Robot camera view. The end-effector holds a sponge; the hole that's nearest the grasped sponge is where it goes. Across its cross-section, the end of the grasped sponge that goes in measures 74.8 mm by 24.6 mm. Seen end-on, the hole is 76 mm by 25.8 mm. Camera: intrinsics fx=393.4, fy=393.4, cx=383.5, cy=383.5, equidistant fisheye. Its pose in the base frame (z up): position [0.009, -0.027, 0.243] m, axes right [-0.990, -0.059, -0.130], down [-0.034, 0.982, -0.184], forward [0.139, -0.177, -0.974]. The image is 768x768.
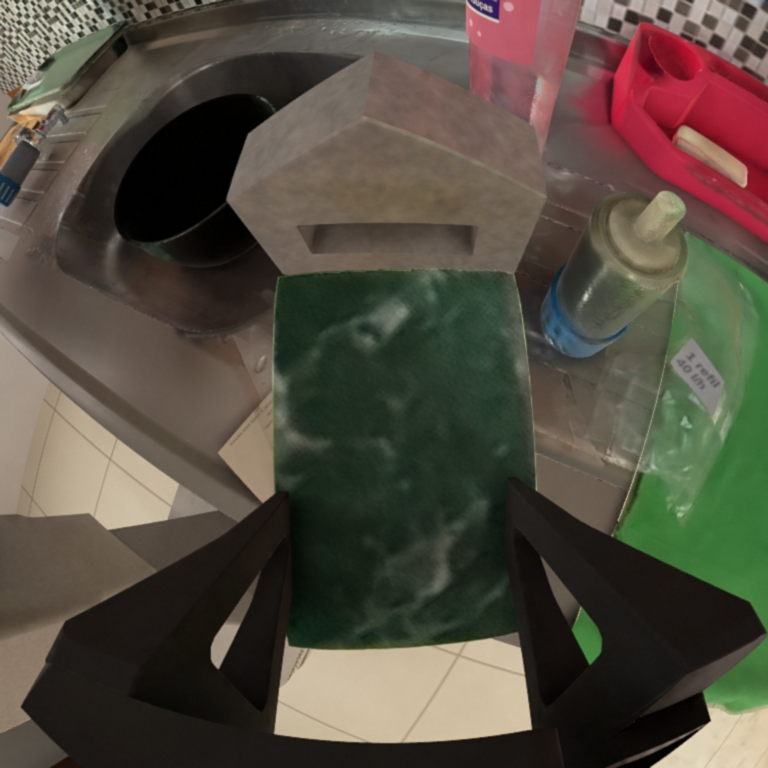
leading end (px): (396, 282)
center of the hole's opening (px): (387, 238)
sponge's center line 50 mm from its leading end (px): (403, 437)
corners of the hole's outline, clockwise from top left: (295, 225), (478, 225), (472, 255), (311, 253)
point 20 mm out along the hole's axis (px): (384, 279)
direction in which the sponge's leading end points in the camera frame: [-0.04, -0.99, 0.16]
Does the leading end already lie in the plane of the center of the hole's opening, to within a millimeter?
no
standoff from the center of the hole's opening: 35.5 mm
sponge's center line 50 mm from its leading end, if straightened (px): (385, 436)
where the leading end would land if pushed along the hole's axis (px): (401, 197)
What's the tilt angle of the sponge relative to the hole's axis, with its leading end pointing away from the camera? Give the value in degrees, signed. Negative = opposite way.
-1
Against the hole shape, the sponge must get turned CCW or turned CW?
CCW
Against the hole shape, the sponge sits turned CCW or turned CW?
CW
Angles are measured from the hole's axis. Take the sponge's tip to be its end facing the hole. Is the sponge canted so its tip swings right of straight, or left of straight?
Left
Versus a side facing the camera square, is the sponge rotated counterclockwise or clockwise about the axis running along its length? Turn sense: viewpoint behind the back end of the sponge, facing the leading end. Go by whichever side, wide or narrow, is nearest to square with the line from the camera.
clockwise
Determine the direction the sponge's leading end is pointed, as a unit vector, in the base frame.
[0.09, -1.00, 0.03]
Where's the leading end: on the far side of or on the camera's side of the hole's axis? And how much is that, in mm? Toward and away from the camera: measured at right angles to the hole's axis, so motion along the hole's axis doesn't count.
camera's side, 31.0 mm
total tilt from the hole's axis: 6°
